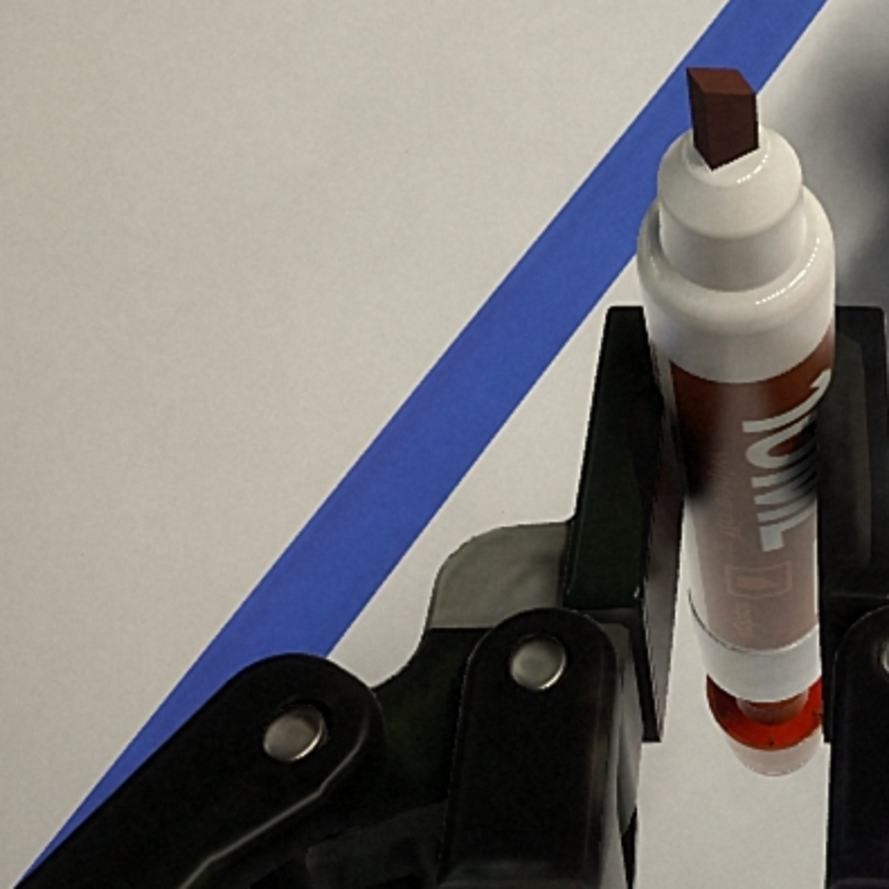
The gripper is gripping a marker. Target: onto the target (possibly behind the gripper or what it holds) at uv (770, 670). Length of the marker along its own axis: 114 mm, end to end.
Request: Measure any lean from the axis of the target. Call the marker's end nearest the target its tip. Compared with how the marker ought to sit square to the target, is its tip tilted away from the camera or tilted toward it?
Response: Toward it

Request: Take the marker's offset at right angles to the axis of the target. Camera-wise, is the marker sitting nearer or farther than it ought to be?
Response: nearer

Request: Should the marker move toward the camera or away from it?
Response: away
